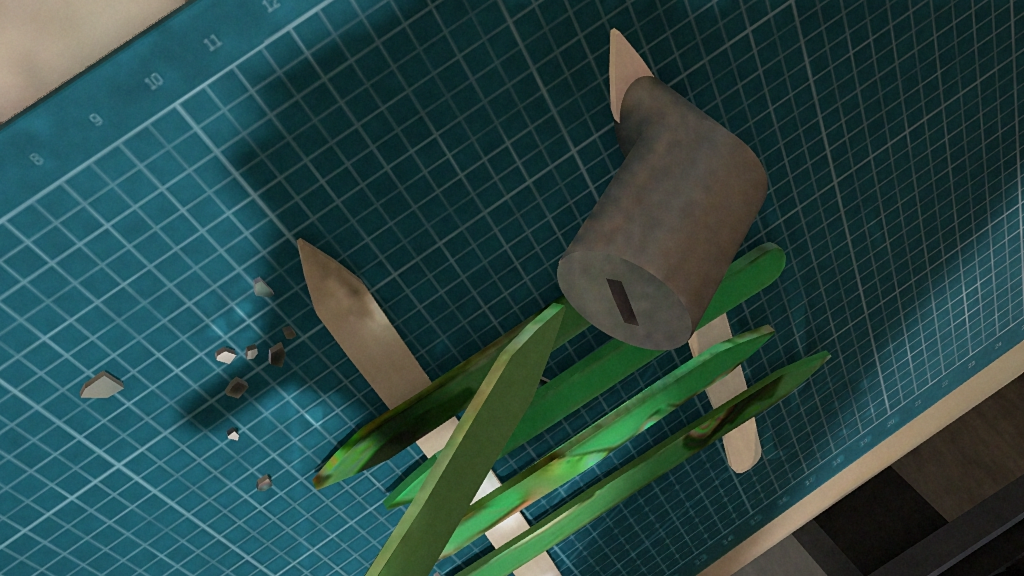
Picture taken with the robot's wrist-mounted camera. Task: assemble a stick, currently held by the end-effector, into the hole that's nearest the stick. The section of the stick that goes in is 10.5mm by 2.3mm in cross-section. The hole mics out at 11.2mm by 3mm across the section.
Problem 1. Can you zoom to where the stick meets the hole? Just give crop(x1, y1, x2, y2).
crop(300, 110, 690, 500)
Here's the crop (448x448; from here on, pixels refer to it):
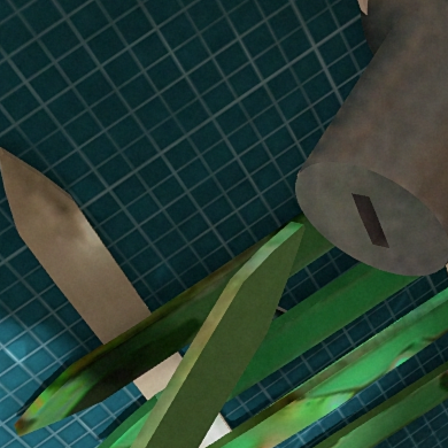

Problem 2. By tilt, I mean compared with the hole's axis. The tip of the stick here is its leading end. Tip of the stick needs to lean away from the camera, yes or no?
No

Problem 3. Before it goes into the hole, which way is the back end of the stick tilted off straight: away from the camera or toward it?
The back end is tilted 2° toward the camera.

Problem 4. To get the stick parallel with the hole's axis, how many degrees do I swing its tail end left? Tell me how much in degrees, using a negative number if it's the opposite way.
0

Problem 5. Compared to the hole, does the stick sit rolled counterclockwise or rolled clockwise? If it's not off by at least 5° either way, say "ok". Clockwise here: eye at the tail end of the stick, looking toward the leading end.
ok

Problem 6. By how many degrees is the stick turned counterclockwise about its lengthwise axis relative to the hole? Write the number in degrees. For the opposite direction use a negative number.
0

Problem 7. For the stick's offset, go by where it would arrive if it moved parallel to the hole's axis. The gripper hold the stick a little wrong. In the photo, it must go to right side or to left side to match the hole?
Right side

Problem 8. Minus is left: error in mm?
-8.2 mm

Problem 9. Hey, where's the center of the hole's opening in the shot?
(370, 221)

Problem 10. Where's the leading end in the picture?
(298, 224)

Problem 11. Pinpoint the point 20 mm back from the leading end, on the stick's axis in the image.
(227, 338)

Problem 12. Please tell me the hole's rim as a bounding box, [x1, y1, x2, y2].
[350, 192, 389, 248]

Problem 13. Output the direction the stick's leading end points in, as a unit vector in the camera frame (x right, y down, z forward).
[0.49, -0.73, 0.49]

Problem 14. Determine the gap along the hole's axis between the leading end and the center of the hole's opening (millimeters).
5.7 mm

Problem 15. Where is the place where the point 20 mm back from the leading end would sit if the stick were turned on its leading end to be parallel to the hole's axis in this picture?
(226, 339)

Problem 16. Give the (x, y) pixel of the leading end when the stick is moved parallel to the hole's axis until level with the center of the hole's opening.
(317, 194)
